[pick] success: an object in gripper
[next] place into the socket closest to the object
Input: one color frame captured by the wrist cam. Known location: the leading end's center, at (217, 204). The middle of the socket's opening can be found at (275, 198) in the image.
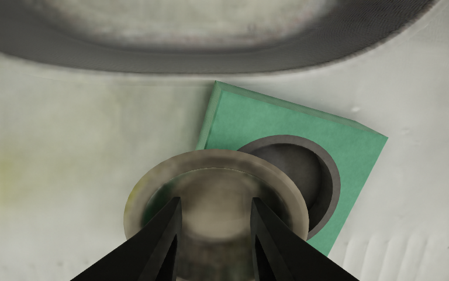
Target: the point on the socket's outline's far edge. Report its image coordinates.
(289, 242)
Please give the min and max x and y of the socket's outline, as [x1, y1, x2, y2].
[216, 143, 332, 246]
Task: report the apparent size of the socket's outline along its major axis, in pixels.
120 px
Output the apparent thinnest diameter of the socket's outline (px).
99 px
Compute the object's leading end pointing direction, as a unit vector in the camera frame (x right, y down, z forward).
[0.00, -0.41, 0.91]
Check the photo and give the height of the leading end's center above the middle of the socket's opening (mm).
3.6 mm
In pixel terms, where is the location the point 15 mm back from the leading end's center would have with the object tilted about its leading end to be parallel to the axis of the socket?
(221, 226)
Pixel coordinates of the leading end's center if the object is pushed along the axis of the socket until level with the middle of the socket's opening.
(216, 199)
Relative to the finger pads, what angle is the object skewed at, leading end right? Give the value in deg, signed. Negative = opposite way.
1
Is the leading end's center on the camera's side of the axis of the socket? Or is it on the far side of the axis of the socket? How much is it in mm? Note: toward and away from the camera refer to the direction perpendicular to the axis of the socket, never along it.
camera's side, 10.2 mm
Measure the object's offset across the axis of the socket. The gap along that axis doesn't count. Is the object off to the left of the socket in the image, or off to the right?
It's off to the left.
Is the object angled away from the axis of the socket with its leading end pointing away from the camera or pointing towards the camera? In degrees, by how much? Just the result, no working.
towards, 1°
